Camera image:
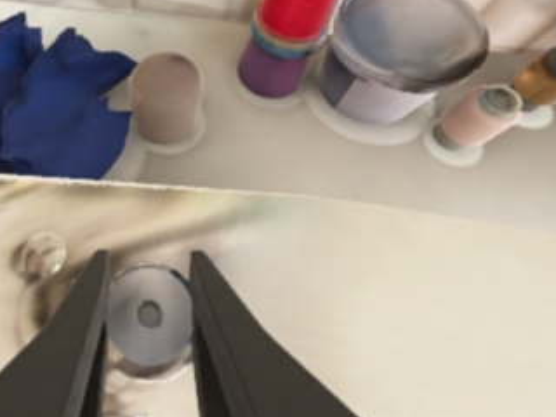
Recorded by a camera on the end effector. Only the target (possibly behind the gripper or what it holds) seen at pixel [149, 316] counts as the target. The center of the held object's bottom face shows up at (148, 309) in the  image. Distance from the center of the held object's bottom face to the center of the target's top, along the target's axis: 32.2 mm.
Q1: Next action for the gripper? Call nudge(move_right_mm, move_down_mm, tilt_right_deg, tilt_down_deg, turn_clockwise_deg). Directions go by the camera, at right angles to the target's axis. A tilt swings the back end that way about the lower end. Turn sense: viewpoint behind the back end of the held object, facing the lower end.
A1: nudge(0.3, -0.3, -1, -11, 0)

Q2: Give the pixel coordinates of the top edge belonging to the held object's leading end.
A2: (147, 265)

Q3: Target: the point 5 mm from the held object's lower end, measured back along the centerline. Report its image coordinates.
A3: (149, 312)

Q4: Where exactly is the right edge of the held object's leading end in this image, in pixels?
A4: (190, 309)

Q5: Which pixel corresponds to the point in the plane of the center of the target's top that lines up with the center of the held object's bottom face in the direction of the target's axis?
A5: (149, 317)

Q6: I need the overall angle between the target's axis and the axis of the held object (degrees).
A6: 11°
